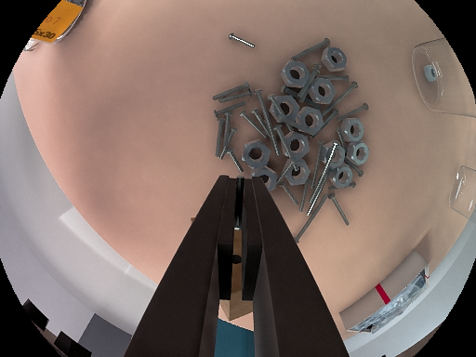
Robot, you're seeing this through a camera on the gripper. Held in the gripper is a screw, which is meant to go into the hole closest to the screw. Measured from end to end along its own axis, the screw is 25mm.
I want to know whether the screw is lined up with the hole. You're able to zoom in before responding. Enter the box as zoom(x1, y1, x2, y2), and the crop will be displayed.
zoom(130, 150, 280, 300)
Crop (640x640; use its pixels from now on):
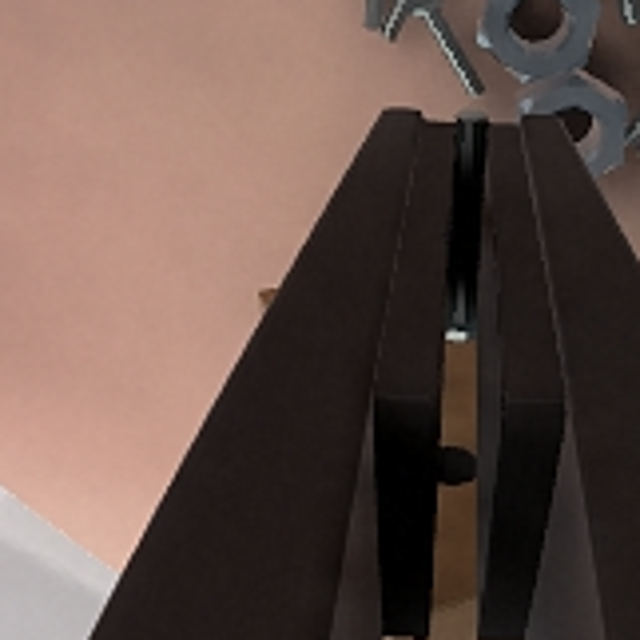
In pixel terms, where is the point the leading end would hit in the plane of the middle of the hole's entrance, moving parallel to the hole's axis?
(453, 477)
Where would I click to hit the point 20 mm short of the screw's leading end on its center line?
(469, 159)
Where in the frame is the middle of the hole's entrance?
(451, 465)
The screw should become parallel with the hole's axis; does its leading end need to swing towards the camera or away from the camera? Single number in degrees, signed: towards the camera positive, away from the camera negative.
-1
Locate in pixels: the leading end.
(460, 335)
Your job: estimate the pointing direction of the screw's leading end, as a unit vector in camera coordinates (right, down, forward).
[-0.04, 0.96, 0.29]
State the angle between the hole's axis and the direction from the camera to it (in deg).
45°
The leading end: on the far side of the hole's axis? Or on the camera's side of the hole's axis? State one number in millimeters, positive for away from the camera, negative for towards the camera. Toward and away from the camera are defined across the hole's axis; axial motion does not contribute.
-2
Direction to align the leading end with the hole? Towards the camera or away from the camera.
Away
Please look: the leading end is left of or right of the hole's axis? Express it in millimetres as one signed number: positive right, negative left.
0
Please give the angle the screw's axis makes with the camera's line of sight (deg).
57°
